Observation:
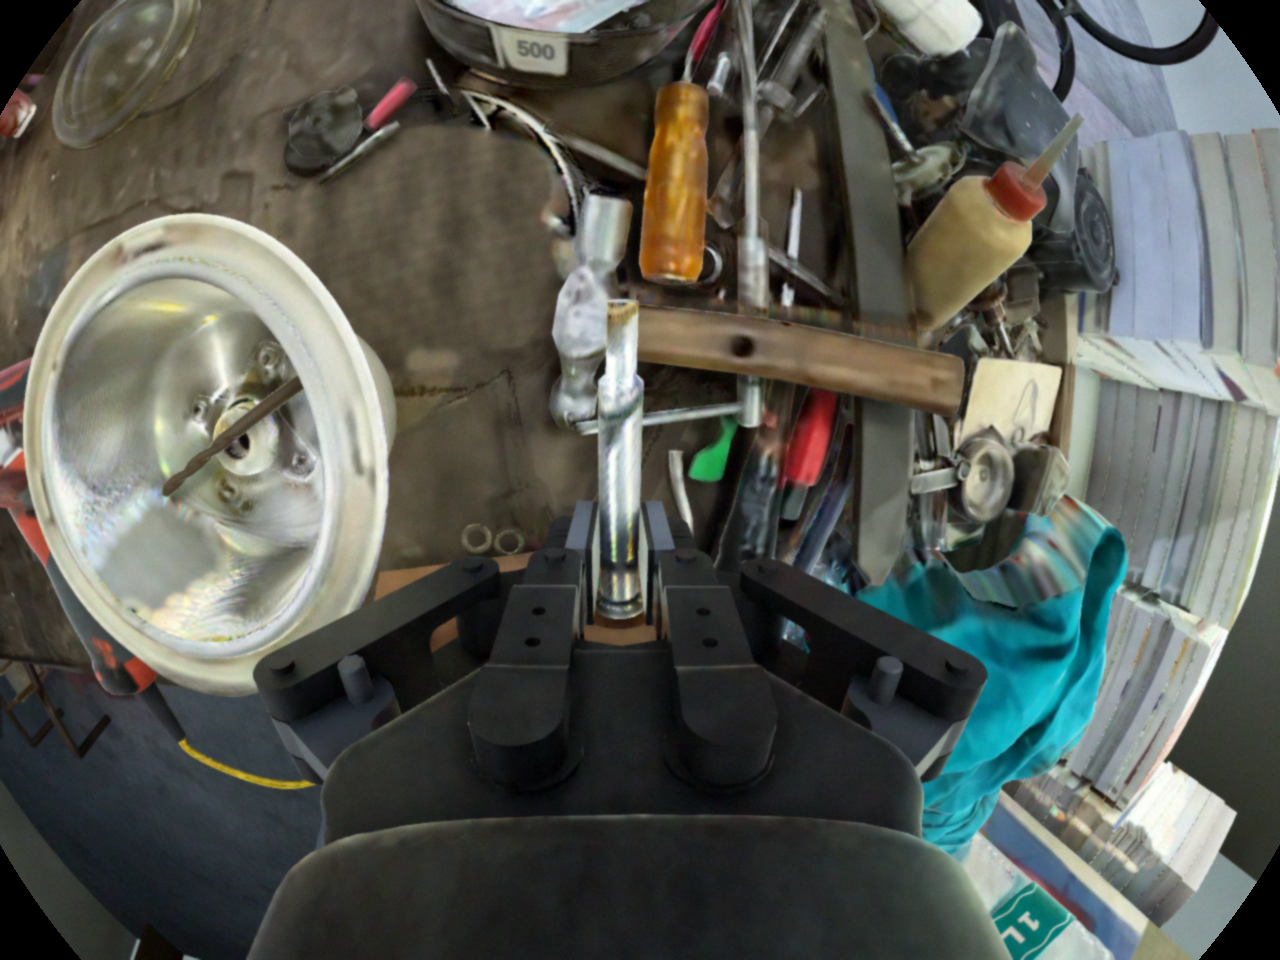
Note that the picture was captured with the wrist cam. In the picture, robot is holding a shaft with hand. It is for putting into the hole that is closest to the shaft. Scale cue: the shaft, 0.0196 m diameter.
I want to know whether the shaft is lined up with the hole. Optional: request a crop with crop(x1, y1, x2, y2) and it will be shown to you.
crop(470, 370, 740, 640)
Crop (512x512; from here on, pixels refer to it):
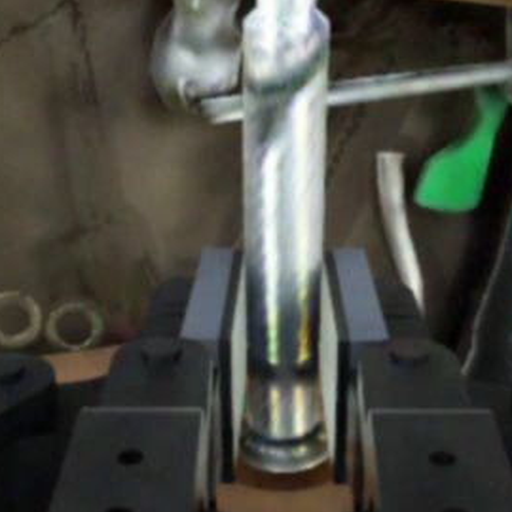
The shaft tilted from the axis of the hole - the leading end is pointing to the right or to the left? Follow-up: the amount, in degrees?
left, 1.2°
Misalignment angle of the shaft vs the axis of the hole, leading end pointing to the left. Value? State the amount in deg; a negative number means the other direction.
+1.2
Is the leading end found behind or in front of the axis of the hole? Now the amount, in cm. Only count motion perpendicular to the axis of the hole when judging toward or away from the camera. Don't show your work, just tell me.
behind, 0.03 cm
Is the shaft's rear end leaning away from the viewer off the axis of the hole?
no
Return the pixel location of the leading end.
(282, 438)
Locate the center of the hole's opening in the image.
(283, 457)
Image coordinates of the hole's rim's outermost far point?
(283, 426)
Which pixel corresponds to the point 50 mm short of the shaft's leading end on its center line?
(284, 183)
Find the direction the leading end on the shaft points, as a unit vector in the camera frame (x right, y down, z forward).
[-0.03, 0.89, 0.46]
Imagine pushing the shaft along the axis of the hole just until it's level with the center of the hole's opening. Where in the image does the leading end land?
(283, 456)
